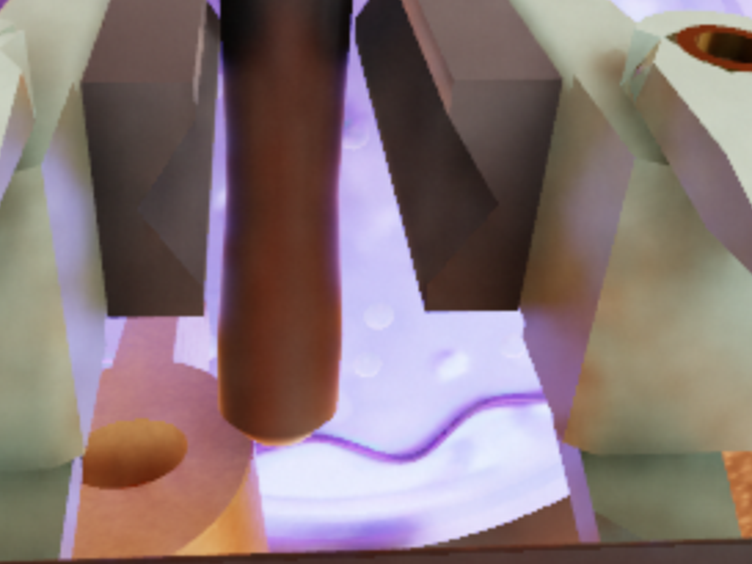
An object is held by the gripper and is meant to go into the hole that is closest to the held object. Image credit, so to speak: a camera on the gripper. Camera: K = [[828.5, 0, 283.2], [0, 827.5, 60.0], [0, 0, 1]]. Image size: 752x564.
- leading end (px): (278, 431)
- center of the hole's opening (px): (127, 452)
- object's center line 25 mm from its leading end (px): (280, 317)
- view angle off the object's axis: 38 degrees
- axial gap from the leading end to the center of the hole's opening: 3 mm
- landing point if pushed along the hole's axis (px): (279, 442)

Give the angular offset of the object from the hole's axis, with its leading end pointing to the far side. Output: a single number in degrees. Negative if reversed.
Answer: 4

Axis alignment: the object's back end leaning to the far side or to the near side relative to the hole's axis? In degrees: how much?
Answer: near side, 4 degrees

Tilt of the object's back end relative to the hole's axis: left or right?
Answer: right

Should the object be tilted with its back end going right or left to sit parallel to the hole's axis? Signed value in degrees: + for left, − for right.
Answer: 5
